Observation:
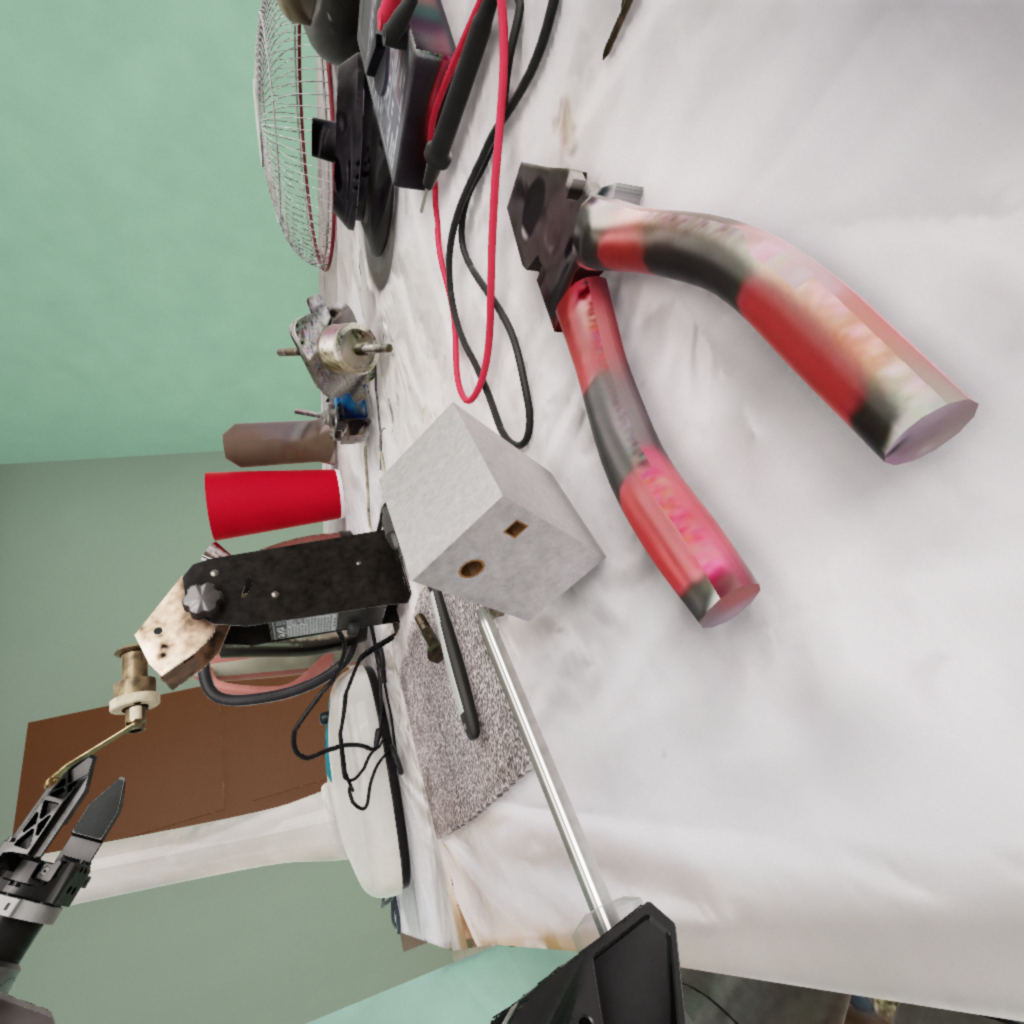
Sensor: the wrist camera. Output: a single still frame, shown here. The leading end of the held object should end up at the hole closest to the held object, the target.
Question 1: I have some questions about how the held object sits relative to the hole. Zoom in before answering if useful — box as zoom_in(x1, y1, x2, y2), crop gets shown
zoom_in(350, 500, 540, 690)
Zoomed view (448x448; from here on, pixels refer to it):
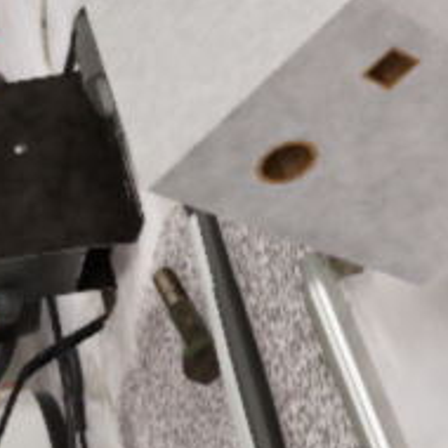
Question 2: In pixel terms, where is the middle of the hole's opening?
(287, 162)
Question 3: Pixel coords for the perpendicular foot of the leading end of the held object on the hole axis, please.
(330, 265)
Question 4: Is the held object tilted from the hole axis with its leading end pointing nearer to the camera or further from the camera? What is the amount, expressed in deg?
1° further
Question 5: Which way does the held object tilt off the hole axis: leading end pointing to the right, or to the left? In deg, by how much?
0°
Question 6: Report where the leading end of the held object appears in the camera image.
(308, 260)
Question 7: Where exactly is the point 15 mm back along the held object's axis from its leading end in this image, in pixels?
(350, 362)
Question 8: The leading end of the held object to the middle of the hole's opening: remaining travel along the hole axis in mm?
17 mm
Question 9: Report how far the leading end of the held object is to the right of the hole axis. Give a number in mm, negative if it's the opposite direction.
-2
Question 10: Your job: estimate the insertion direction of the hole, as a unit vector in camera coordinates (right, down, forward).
[-0.36, -0.67, 0.64]
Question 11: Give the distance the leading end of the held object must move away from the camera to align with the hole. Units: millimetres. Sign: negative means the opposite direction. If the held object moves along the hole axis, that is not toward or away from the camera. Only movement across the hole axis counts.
3
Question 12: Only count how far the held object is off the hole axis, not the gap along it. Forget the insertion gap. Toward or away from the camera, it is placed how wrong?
Too much toward the camera
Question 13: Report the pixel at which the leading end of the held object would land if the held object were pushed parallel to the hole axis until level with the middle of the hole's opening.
(265, 156)
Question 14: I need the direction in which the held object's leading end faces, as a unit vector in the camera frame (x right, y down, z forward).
[-0.36, -0.66, 0.66]
